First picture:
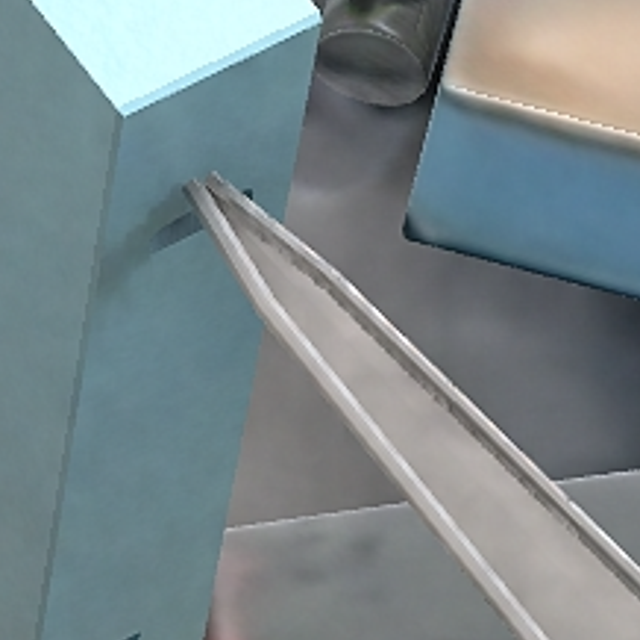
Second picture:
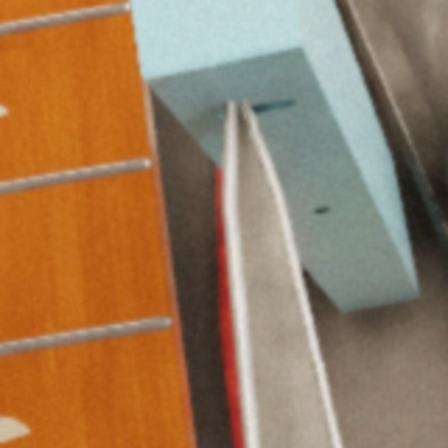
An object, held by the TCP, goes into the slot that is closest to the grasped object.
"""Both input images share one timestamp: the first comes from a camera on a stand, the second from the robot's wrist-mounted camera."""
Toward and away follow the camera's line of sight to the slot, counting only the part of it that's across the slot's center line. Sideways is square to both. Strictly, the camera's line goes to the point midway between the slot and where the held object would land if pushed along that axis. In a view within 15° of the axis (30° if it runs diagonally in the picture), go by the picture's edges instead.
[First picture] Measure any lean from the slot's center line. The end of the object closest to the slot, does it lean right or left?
It leans left.
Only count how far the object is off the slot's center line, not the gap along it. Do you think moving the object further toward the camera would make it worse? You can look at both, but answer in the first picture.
Yes
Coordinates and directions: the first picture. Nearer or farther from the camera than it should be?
nearer
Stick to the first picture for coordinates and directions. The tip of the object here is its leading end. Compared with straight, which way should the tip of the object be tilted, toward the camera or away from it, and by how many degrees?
Toward the camera, 5°
